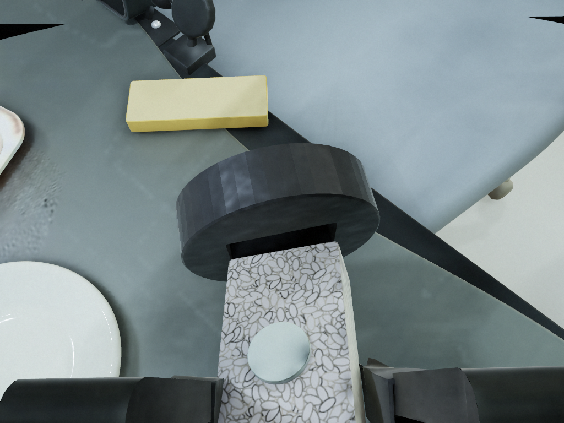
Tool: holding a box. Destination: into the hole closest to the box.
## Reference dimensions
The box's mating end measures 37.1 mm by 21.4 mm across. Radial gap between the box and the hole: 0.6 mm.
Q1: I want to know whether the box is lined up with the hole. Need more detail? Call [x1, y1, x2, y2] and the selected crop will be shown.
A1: [120, 123, 420, 423]
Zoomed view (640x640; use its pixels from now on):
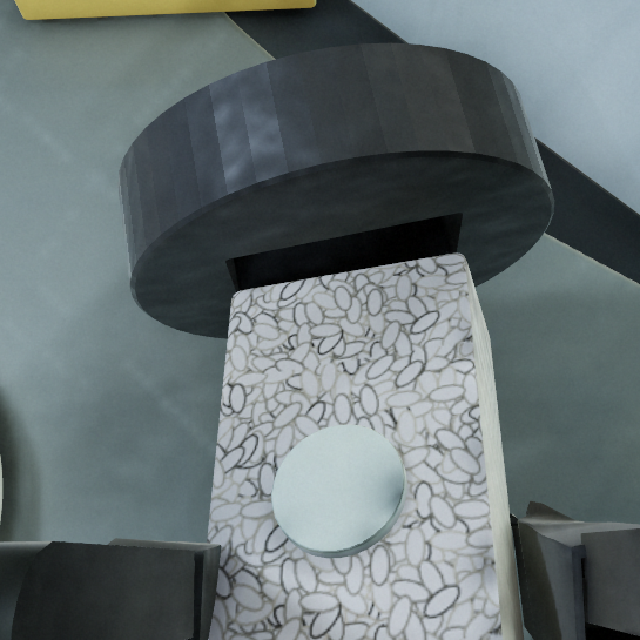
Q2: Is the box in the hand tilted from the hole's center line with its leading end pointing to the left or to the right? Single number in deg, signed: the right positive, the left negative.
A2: +10
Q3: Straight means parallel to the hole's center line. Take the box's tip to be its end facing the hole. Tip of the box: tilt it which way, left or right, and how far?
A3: 10° to the left
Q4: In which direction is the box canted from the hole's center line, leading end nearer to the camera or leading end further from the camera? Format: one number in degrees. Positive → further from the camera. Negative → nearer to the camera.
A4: +19
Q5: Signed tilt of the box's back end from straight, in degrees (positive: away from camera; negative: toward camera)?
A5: -19°
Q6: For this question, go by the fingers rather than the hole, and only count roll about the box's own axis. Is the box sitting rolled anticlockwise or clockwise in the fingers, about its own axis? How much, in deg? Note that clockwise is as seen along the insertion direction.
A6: 14° anticlockwise
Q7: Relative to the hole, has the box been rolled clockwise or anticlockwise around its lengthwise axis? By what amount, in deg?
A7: 12° anticlockwise
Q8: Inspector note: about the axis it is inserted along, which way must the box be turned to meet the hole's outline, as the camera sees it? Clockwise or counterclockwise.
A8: clockwise
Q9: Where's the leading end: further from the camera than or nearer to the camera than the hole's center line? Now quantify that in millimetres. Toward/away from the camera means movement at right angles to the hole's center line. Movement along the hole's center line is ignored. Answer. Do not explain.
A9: 2.7 mm nearer
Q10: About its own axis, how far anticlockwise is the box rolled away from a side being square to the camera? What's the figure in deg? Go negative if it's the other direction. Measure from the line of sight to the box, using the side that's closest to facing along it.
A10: +15
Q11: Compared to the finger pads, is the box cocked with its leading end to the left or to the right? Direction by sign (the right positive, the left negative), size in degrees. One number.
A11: 0
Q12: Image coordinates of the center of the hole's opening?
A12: (347, 262)
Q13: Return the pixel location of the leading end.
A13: (363, 311)
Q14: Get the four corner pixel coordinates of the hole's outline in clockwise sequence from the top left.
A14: (224, 259), (463, 211), (454, 265), (242, 308)
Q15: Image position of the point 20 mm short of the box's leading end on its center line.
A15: (364, 420)
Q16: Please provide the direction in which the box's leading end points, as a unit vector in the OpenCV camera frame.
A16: [0.00, -0.72, 0.70]
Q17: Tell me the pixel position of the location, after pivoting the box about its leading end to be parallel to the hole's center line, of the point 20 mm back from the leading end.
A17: (390, 433)
